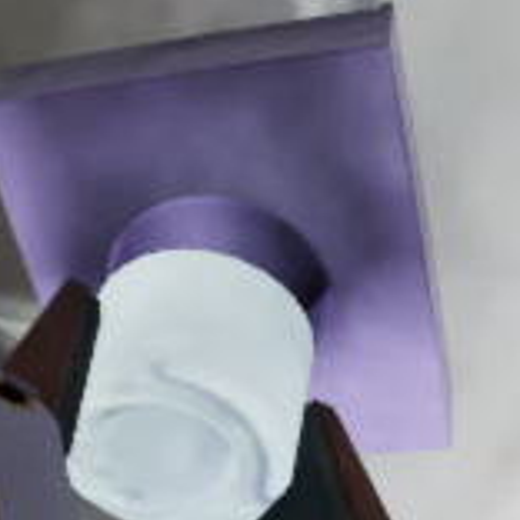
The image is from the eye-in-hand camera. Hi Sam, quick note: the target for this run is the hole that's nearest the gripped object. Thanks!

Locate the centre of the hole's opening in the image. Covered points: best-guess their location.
(216, 294)
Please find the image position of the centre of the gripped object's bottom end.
(202, 339)
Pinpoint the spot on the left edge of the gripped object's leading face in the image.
(94, 306)
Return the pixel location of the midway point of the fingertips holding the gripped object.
(175, 399)
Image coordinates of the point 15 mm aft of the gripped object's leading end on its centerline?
(183, 401)
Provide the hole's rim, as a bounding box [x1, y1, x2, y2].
[107, 196, 330, 382]
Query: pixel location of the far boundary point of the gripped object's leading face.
(180, 411)
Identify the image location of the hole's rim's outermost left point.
(108, 261)
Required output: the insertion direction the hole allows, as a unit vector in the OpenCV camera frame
[0.18, -0.48, 0.86]
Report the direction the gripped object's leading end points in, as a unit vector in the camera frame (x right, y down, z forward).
[0.19, -0.54, 0.82]
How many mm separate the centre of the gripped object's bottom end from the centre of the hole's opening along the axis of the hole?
13 mm
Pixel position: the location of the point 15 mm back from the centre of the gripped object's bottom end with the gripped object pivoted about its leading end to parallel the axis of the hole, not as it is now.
(184, 396)
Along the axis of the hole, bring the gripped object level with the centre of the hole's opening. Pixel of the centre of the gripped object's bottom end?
(214, 296)
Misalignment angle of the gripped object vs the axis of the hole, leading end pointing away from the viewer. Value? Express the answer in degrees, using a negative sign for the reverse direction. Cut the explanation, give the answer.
-4
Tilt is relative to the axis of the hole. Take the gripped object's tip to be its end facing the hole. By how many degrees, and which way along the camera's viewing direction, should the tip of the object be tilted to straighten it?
4° away from the camera
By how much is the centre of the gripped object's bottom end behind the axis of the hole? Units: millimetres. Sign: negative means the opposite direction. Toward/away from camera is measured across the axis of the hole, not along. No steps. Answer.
+1
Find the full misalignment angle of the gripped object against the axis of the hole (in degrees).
4°
